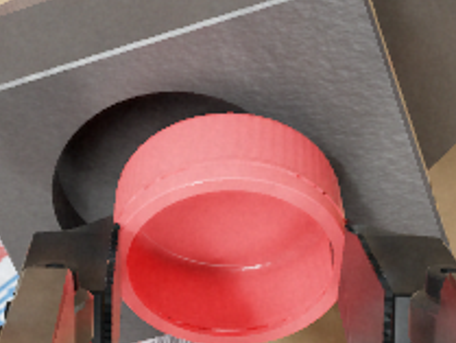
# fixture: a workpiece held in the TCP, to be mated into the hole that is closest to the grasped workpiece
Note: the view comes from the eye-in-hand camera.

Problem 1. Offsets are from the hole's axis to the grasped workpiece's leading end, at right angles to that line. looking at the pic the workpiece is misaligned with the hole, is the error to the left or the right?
to the right

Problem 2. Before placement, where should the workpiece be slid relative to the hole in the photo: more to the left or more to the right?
It should be slid more to the left.

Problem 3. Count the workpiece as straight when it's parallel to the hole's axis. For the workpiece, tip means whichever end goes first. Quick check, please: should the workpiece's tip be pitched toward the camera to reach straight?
No

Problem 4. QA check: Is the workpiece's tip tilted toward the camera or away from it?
The tip is tilted 7° toward the camera.

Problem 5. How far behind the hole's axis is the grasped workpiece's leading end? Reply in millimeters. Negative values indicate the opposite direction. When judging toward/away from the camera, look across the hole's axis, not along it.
-3.2

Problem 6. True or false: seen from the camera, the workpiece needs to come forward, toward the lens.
False
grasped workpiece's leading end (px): (227, 191)
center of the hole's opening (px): (173, 195)
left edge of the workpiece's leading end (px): (118, 194)
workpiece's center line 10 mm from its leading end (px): (228, 232)
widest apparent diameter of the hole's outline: 244 px
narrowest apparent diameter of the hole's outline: 198 px
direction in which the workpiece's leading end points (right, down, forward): [0.02, -0.56, 0.83]
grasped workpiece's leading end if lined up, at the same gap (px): (173, 208)
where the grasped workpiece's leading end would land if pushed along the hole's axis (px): (226, 179)
